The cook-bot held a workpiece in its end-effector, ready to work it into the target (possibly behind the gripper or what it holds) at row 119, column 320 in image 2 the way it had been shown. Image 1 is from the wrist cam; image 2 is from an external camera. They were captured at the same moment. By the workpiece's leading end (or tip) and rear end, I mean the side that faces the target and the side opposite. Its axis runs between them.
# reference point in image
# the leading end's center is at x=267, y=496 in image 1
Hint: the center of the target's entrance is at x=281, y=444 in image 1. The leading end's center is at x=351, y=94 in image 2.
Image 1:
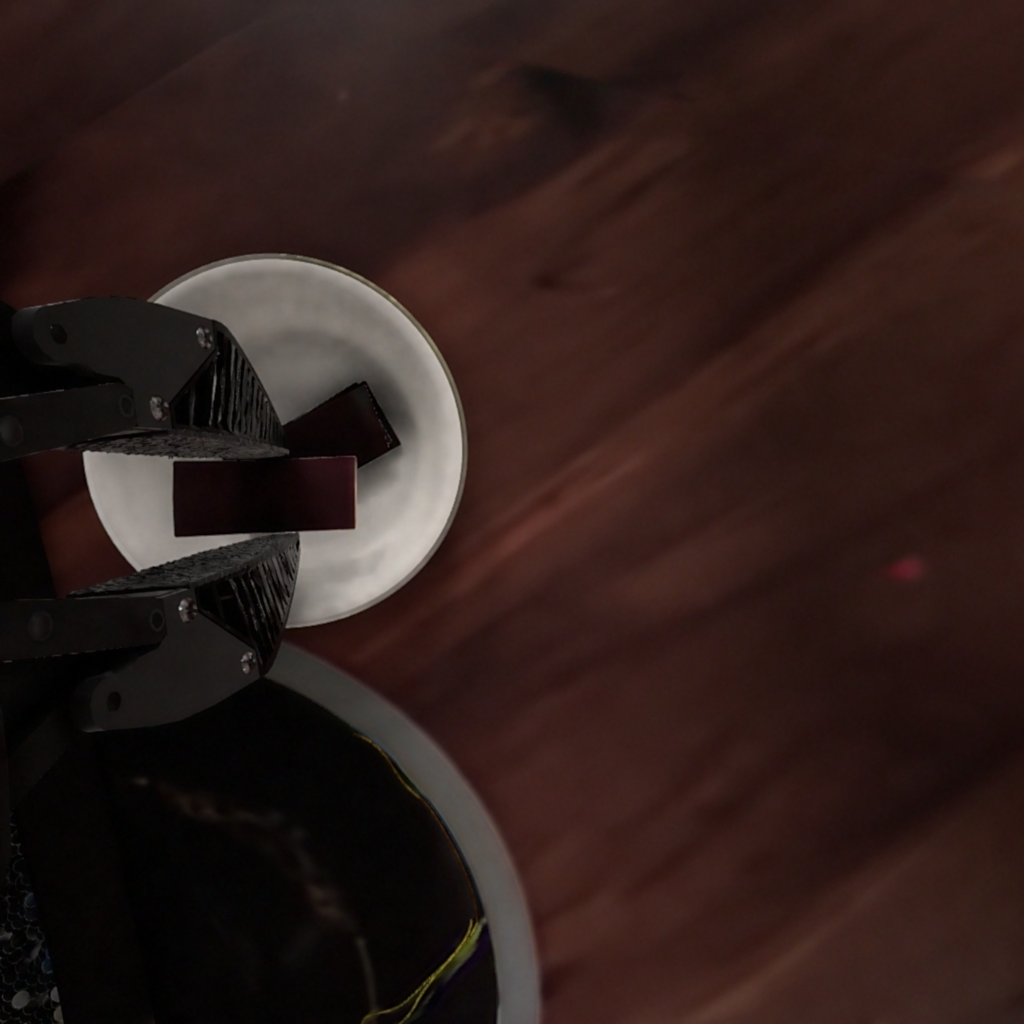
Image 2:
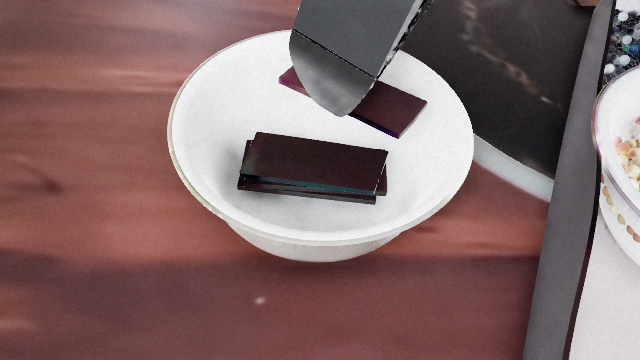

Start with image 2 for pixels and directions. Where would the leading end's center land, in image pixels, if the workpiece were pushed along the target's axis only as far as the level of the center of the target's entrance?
x=351, y=100

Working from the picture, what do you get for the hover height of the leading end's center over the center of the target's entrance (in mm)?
3.3

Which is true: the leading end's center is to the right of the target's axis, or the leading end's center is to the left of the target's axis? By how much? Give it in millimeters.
10.3 mm right

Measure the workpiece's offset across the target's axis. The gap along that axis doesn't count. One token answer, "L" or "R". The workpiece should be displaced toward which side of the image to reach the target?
L

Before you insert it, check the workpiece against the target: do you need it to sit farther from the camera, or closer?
Closer

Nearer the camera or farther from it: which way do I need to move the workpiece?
Nearer the camera.

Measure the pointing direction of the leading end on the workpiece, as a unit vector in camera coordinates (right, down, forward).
[-0.07, 0.65, 0.76]

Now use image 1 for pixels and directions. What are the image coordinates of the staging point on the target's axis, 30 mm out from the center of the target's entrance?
x=255, y=439

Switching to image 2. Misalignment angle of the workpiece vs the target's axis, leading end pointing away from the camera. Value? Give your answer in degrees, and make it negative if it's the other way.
0.1

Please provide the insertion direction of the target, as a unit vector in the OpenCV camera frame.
[-0.06, 0.65, 0.76]

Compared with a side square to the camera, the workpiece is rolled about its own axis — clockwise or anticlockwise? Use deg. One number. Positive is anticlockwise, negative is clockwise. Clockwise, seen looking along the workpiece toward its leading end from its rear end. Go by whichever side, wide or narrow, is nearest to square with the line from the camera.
-24.2

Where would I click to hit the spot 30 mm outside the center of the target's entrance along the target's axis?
x=326, y=52

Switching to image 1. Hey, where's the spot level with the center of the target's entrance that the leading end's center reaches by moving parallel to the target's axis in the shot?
x=270, y=495

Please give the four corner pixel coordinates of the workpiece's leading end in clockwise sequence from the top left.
x=172, y=460, x=356, y=456, x=359, y=530, x=176, y=537

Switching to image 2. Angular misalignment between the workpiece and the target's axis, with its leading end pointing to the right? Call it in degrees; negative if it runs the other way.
-0.5
